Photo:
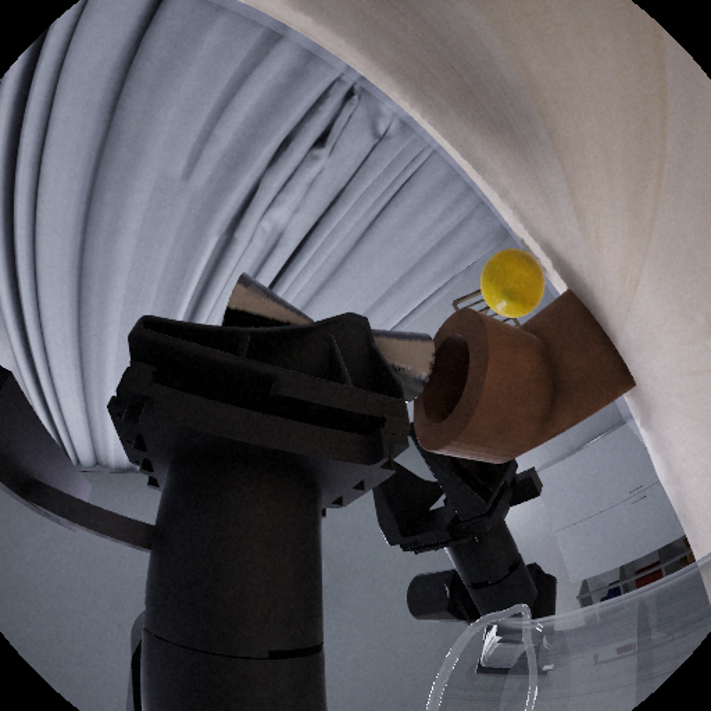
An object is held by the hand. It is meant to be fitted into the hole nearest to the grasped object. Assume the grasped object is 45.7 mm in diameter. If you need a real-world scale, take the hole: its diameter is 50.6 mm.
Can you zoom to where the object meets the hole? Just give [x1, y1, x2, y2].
[150, 190, 560, 600]
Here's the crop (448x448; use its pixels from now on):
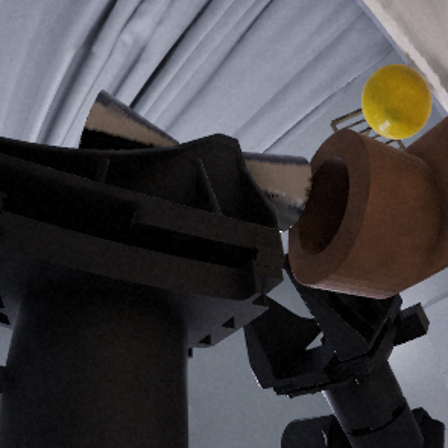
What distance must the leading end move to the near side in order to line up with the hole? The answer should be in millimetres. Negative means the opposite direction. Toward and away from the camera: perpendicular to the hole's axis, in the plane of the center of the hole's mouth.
29.2
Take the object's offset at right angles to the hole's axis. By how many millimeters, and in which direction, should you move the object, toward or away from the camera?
29.2 mm toward the camera
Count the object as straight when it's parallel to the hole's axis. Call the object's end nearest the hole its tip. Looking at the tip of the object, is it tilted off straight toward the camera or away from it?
Away
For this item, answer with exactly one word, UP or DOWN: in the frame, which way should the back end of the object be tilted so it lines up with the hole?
DOWN
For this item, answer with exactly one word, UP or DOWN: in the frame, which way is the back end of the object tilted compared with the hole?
UP
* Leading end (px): (288, 194)
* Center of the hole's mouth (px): (321, 205)
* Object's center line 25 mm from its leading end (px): (250, 180)
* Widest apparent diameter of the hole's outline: 102 px
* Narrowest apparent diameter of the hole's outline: 43 px
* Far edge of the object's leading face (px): (272, 189)
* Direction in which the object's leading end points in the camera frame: [0.91, 0.31, 0.29]
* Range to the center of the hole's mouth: 17.1 cm
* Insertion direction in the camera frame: [0.95, 0.28, 0.14]
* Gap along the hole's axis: 8.2 mm
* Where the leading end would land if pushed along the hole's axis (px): (301, 197)
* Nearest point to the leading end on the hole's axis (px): (307, 201)
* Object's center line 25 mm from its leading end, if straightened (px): (247, 182)
